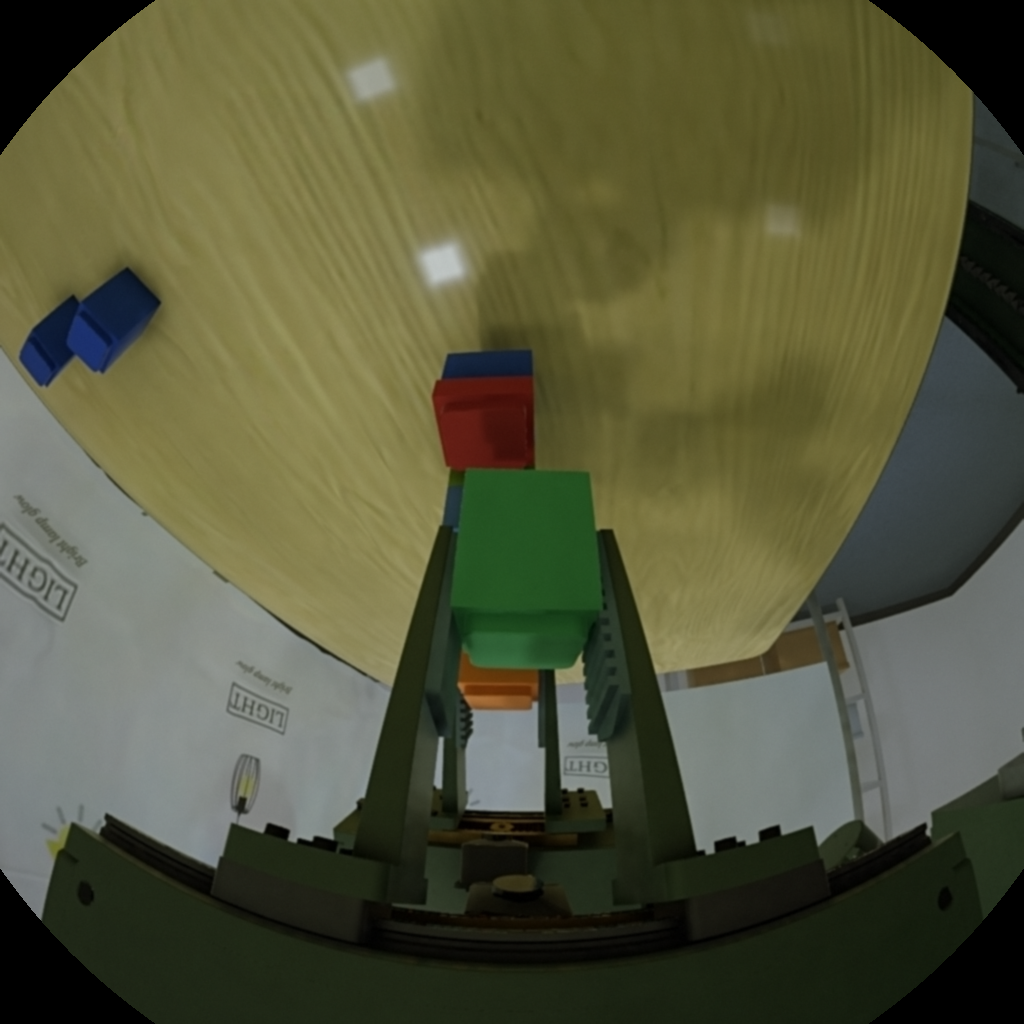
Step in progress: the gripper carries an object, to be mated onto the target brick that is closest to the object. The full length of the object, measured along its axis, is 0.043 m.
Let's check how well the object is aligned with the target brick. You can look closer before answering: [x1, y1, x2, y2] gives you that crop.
[340, 300, 710, 670]
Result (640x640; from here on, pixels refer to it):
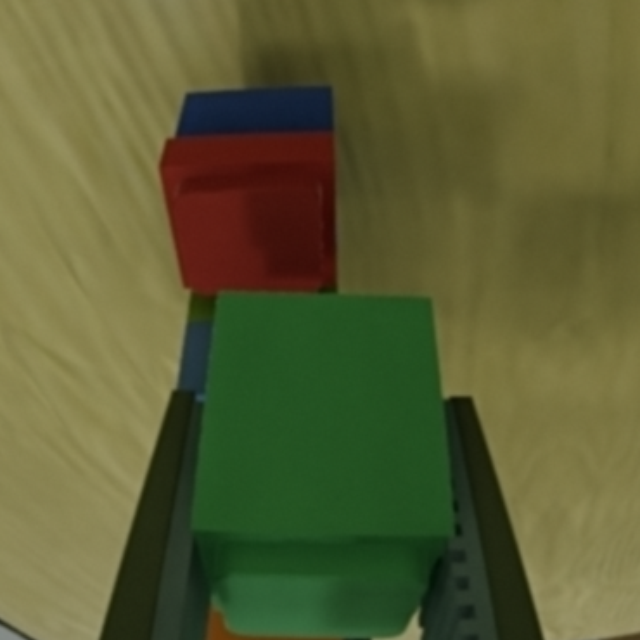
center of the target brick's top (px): (250,246)
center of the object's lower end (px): (321,357)
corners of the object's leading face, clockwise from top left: (217,289), (432,295), (405,412), (231,408)
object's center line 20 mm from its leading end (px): (320,463)
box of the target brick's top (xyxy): [169, 188, 324, 297]
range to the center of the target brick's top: 14.1 cm
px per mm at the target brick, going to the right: 5.3
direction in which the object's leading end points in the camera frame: [0.03, -0.80, 0.59]
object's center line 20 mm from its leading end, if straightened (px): (321,461)
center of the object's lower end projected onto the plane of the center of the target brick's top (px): (321,250)

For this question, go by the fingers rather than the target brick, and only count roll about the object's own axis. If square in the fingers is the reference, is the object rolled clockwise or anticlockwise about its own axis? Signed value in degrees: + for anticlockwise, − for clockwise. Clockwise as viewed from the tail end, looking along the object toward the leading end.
0

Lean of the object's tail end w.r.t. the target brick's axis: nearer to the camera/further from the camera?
further

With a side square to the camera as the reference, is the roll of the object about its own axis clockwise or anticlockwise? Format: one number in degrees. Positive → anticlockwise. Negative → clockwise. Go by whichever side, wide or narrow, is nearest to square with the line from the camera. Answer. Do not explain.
-2

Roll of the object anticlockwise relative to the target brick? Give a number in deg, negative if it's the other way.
-3

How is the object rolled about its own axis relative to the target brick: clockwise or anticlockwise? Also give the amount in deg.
clockwise, 3°
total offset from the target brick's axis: 13.3 mm
